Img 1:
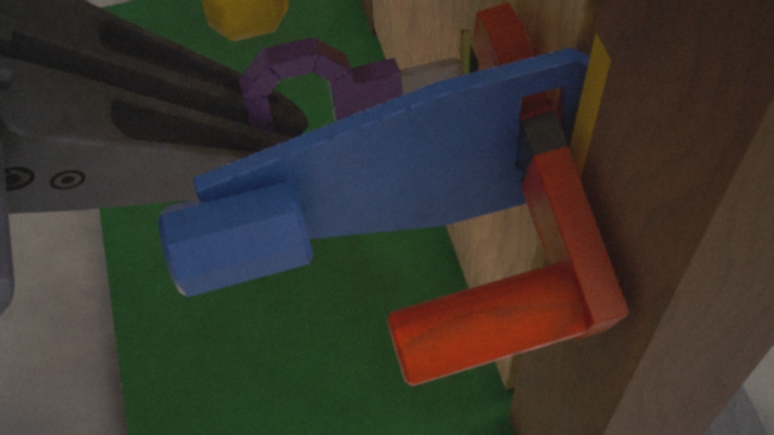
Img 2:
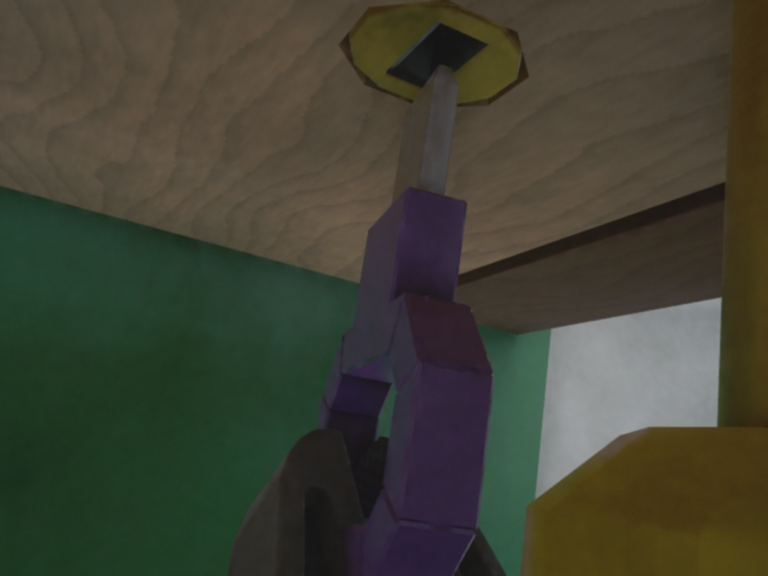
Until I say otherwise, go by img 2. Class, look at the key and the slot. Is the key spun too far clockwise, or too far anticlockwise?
anticlockwise
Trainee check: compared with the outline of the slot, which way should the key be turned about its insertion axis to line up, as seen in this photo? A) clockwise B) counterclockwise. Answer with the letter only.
A
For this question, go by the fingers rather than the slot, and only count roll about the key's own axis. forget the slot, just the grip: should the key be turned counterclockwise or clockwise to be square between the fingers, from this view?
clockwise
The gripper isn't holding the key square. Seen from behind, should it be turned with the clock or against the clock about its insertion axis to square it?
It should be turned with the clock.
